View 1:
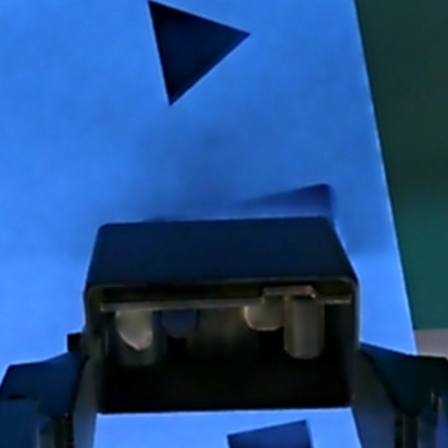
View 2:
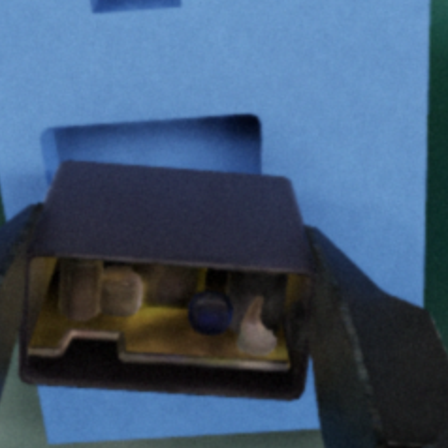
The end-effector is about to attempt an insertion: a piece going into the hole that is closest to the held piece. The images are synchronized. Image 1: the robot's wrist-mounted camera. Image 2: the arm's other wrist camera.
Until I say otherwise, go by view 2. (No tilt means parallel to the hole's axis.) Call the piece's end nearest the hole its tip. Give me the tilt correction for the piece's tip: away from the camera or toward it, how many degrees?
Toward the camera, 4°
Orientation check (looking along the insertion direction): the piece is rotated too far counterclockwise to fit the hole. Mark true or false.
False
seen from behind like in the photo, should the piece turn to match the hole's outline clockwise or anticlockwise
anticlockwise
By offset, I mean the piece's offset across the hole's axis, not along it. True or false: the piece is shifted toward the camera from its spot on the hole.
False
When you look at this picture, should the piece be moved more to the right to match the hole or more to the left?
left
